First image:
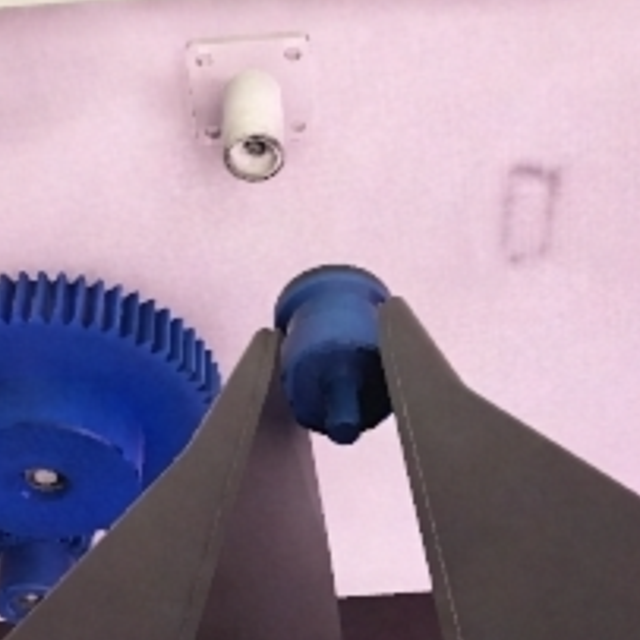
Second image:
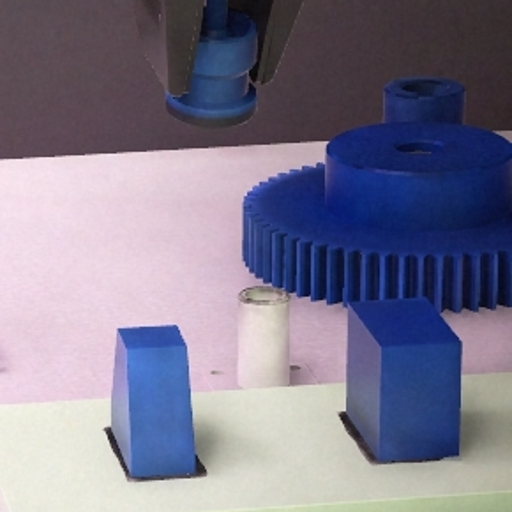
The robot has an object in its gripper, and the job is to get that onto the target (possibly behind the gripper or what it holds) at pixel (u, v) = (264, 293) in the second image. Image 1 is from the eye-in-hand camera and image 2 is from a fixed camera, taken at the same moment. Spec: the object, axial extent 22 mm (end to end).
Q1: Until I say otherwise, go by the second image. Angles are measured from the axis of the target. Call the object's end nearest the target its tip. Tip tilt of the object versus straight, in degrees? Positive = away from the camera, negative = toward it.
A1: +11°
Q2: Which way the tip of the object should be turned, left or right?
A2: It should be turned to the right.
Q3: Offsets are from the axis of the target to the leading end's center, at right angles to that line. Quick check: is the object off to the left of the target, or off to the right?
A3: It's off to the left.
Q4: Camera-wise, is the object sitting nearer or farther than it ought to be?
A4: nearer
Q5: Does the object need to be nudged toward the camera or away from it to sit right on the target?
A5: Away from it
